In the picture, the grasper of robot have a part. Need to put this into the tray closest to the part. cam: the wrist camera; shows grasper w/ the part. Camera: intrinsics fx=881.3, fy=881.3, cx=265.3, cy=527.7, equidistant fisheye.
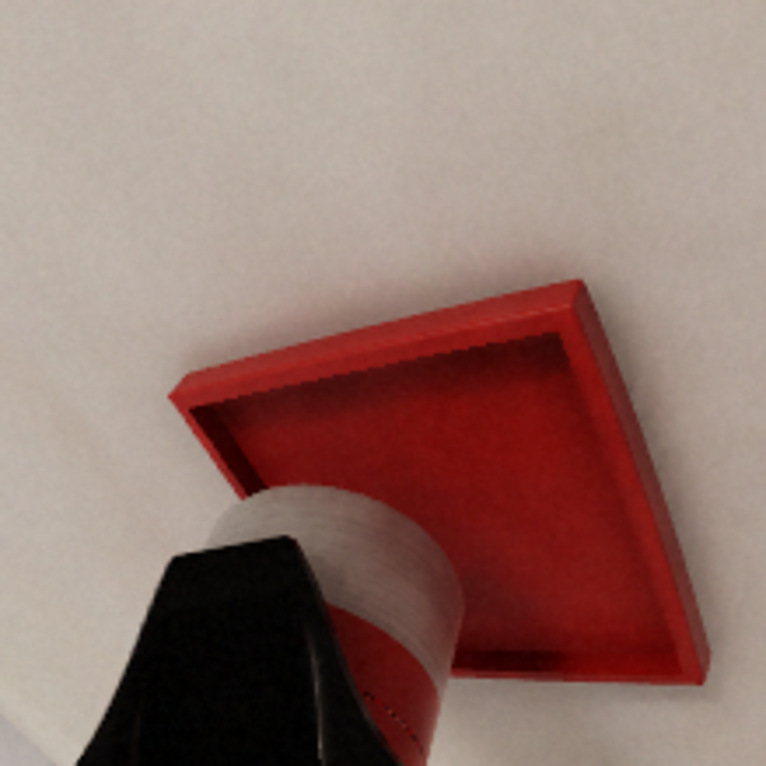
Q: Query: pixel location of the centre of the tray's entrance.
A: (439, 541)
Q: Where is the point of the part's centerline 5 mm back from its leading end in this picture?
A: (328, 596)
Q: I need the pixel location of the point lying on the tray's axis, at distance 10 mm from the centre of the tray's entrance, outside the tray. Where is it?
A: (420, 577)
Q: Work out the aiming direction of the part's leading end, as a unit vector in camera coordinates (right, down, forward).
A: [0.31, -0.70, 0.64]
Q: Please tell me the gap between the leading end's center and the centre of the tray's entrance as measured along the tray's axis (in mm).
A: 13.9
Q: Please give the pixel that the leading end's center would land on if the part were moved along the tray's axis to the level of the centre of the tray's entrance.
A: (364, 528)
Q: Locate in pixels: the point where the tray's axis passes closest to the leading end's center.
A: (413, 592)
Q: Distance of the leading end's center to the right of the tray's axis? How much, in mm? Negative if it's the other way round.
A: -14.5
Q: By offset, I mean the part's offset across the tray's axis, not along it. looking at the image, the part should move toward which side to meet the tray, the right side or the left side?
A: the right side
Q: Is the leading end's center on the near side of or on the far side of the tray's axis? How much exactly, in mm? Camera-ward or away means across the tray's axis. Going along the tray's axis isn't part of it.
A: 8.0 mm to the far side
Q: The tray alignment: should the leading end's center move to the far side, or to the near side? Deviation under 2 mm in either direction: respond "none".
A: near side
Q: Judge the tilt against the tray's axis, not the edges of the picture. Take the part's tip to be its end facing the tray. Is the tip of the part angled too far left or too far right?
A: Too far left
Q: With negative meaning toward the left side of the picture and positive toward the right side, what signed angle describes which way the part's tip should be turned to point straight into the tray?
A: +9°
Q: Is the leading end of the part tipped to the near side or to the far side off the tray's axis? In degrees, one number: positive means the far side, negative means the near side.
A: 5
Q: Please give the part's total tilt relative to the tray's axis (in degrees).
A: 10
